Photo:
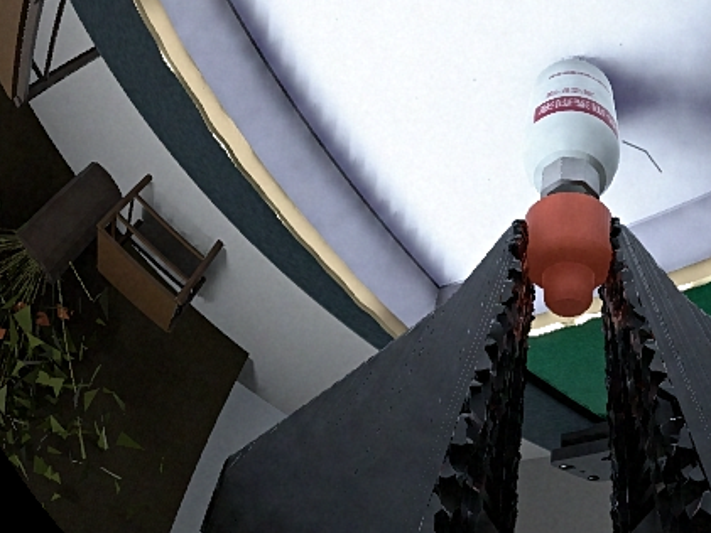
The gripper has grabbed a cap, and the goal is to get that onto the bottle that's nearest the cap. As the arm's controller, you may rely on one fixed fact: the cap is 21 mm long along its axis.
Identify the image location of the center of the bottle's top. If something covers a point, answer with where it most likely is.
(569, 203)
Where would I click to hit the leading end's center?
(568, 223)
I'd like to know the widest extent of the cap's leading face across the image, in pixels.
90 px
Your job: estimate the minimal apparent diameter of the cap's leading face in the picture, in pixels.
60 px
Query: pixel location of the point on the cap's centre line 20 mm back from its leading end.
(568, 303)
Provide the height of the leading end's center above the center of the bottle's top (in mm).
9.2 mm
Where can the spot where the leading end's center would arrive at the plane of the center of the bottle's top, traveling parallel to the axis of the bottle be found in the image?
(568, 196)
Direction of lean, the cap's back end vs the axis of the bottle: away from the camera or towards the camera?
away
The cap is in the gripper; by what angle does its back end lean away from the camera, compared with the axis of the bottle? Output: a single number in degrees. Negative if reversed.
6
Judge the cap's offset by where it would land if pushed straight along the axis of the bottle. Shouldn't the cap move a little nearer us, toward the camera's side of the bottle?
No
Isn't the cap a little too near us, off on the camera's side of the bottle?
Yes
